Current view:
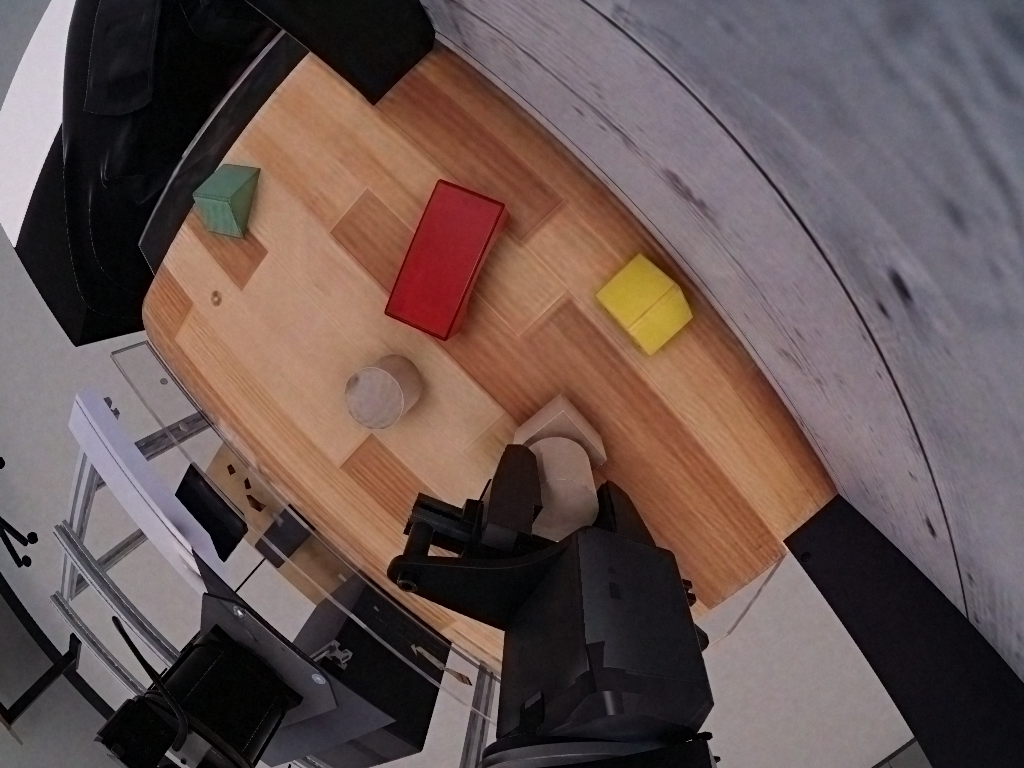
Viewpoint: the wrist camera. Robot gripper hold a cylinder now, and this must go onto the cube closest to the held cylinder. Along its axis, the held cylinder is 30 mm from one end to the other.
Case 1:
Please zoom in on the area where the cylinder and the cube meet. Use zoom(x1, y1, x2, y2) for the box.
zoom(470, 380, 660, 570)
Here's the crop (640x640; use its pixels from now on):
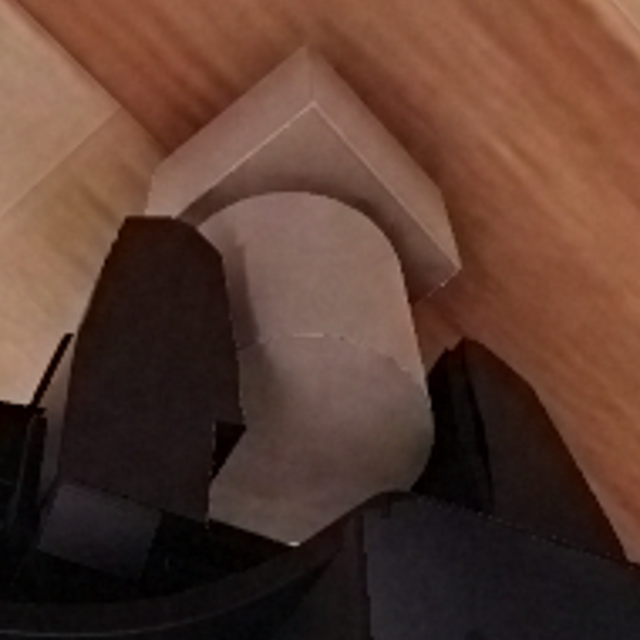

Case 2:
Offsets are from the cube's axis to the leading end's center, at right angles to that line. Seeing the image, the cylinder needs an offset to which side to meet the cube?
The right

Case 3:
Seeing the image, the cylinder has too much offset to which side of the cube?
The left

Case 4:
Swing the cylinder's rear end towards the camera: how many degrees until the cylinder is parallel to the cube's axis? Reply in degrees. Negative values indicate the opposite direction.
8.6

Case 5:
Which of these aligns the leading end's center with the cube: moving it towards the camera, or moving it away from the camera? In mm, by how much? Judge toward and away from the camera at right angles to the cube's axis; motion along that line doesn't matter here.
towards, 1.8 mm

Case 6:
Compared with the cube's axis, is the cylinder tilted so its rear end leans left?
no

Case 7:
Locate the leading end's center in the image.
(285, 293)

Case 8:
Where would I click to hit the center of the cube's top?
(301, 258)

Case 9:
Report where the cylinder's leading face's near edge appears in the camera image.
(283, 190)

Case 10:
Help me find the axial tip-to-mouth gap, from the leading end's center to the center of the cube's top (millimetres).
6.5 mm

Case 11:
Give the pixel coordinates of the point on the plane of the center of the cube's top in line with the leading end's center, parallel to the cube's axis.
(285, 271)
